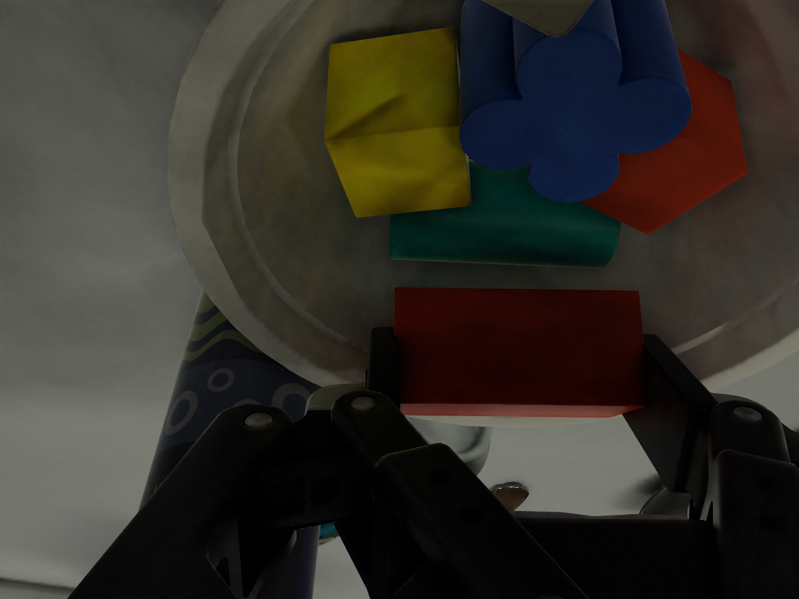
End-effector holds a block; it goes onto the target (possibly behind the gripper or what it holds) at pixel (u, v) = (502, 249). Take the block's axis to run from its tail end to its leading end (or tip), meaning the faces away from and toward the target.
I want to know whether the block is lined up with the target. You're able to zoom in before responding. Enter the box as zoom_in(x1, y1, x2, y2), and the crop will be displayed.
zoom_in(220, 130, 640, 550)
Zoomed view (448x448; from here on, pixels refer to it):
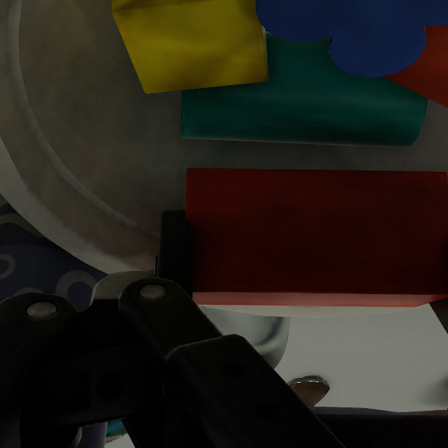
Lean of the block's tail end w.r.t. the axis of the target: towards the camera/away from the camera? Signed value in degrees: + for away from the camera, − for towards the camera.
24
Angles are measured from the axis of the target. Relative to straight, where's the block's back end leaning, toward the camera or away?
It's leaning away from the camera.
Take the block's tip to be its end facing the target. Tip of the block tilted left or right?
Right
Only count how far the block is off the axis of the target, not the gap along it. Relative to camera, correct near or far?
Near
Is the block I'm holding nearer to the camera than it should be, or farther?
It's farther than it should be.
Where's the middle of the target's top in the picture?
(301, 127)
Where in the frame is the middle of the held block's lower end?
(306, 185)
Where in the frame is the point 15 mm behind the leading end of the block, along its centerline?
(308, 245)
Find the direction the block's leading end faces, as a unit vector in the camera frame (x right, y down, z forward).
[0.01, -0.96, 0.26]
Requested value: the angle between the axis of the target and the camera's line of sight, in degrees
46
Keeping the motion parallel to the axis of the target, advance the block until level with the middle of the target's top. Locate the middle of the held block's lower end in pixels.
(303, 152)
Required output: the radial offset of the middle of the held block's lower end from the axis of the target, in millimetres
9.1
